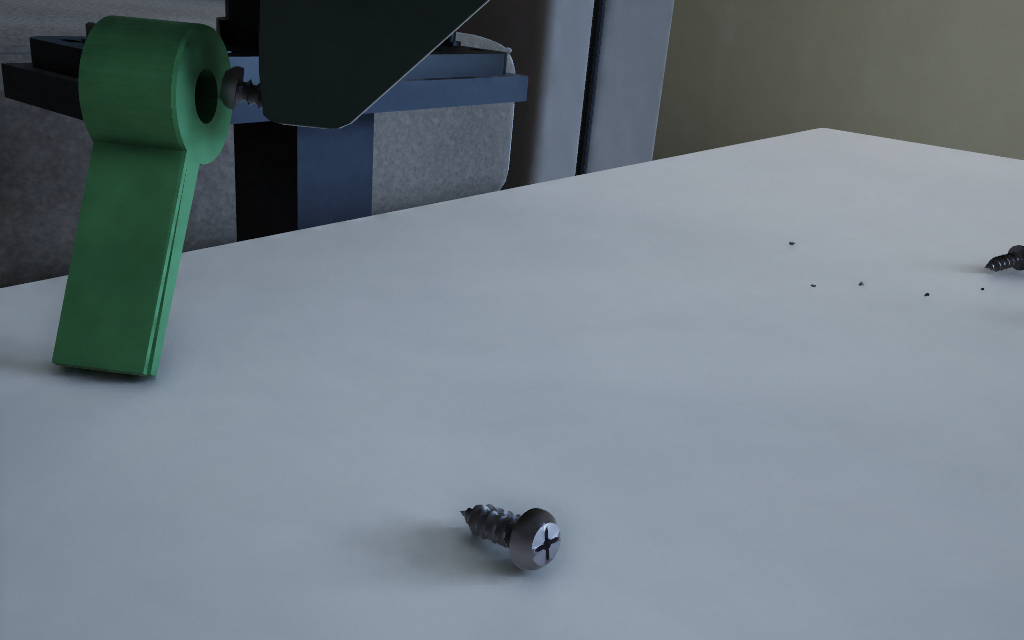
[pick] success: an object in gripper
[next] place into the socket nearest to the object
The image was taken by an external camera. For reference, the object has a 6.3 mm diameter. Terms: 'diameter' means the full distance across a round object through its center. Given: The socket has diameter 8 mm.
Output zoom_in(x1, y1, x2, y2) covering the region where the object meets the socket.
zoom_in(160, 10, 330, 180)
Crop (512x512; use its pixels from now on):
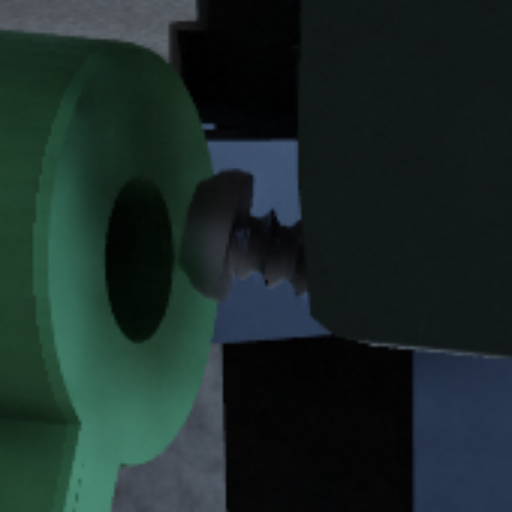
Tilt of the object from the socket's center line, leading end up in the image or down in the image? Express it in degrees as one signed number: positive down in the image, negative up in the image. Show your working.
Leading end at (189, 224)
10 mm back along its center line: (397, 286)
If it were straight, that would be at (392, 244)
The difference has a component of 41.4 px down in the image
At about 21.21 px/mm, that's 41.4 / 21.21 = 2.0 mm
Its rear end leans asin(2.0 / 10) = 12° that way, so its leading end points up in the image
So: -12
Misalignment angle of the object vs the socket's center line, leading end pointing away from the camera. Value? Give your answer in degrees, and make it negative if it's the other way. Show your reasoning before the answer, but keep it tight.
If it were straight, the object would be seen about 67° from end-on
It's seen about 82° from end-on
Its rear end leans 82 - 67 = 15° away from the camera, so its leading end points toward the camera
So: -15
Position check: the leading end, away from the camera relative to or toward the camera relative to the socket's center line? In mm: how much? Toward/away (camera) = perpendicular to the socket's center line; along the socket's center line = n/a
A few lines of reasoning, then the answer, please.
Leading end at (189, 224), socket at (140, 259)
Gap along the axis ≈ 3.2 mm
Pushed straight in, it lands at (124, 217)
Its miss has a component of 16.9 px toward the camera
Scale that way ≈ 8.75 px/mm
Offset = 16.9 / 8.75 = 1.9 mm
So: toward, 1.9 mm
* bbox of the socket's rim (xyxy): [104, 175, 173, 342]
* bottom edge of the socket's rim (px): (138, 343)
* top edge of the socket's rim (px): (142, 175)
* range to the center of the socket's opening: 14.4 cm
